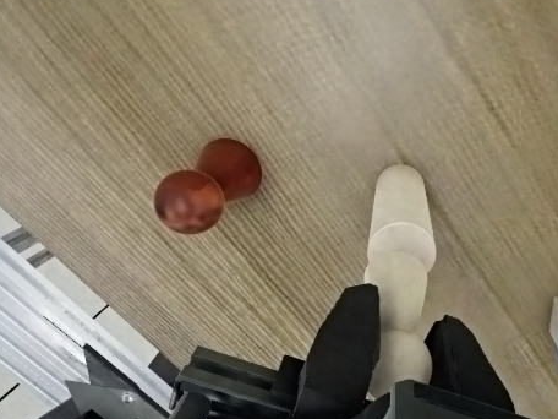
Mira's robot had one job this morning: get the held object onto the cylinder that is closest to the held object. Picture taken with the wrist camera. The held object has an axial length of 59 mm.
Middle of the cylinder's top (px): x=401, y=255
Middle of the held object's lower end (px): x=395, y=277
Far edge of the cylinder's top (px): x=401, y=285
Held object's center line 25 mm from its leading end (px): x=395, y=316
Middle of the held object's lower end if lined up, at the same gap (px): x=402, y=278
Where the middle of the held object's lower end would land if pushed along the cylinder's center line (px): x=395, y=255
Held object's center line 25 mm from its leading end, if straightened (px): x=395, y=315
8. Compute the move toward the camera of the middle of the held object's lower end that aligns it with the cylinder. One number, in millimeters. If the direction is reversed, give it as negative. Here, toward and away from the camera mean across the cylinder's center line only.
-0.3
